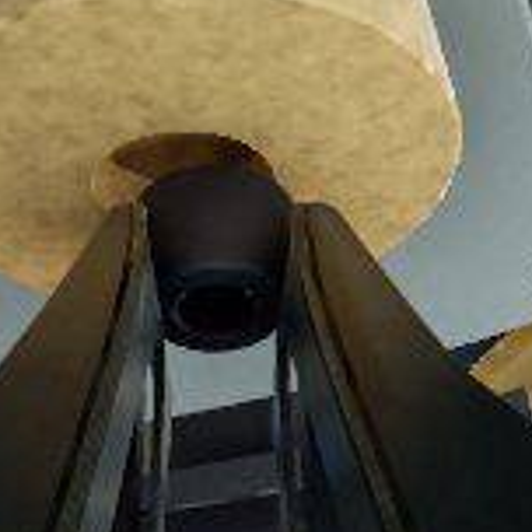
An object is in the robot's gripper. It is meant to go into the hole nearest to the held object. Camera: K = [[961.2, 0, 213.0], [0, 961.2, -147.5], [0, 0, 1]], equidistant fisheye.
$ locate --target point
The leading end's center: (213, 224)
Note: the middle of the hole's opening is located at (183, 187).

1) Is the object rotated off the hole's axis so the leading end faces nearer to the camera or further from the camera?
further

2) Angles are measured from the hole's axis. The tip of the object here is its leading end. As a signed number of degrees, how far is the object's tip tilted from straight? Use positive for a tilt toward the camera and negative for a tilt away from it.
-13°

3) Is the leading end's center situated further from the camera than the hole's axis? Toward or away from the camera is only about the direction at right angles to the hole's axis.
yes

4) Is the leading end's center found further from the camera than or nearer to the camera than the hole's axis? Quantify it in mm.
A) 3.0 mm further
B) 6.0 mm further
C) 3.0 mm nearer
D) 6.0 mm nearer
A

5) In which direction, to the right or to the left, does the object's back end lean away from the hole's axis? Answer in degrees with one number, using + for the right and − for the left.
-1

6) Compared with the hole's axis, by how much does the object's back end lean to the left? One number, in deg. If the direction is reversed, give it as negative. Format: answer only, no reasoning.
1
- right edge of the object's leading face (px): (298, 220)
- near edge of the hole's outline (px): (179, 131)
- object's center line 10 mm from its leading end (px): (215, 292)
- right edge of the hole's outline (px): (275, 182)
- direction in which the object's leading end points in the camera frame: [-0.03, -0.38, 0.92]
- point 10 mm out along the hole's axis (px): (186, 266)
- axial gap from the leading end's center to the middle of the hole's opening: 3.1 mm
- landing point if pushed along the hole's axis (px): (211, 201)
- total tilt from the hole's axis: 13 deg
